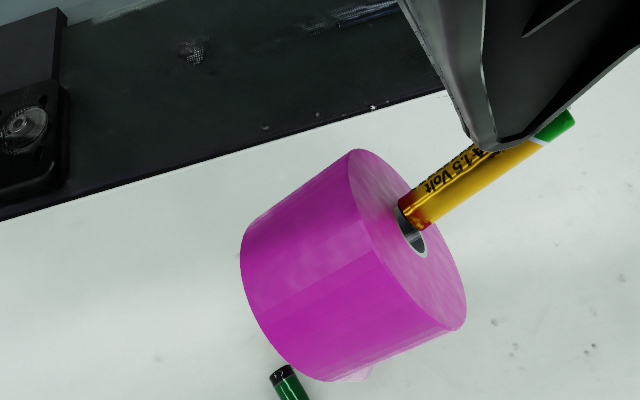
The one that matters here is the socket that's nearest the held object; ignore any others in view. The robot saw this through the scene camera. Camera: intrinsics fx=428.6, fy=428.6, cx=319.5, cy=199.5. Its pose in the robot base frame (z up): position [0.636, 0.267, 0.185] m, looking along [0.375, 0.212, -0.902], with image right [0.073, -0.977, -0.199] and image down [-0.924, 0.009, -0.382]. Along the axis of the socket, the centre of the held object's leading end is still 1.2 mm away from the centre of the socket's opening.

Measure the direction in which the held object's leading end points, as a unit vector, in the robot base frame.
[-0.43, 0.78, -0.46]

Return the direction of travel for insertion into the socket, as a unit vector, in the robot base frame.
[-0.36, 0.82, -0.43]

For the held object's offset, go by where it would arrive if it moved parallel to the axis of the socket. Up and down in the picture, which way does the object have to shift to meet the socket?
Down

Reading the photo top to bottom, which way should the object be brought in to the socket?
Toward the bottom

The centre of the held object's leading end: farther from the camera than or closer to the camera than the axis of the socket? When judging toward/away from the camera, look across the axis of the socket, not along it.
Farther

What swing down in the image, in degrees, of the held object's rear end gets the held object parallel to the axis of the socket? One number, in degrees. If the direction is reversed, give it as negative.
5

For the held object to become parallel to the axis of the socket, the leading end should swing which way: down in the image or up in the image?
Up

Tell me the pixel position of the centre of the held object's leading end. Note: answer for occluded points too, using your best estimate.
(409, 215)

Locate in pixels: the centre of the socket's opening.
(410, 231)

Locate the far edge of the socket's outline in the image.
(416, 227)

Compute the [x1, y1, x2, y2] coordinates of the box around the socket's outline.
[396, 210, 424, 253]

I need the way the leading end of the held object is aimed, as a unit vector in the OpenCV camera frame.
[-0.70, 0.58, 0.42]

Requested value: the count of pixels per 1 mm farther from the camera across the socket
1.2

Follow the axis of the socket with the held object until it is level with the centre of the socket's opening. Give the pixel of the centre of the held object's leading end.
(405, 218)
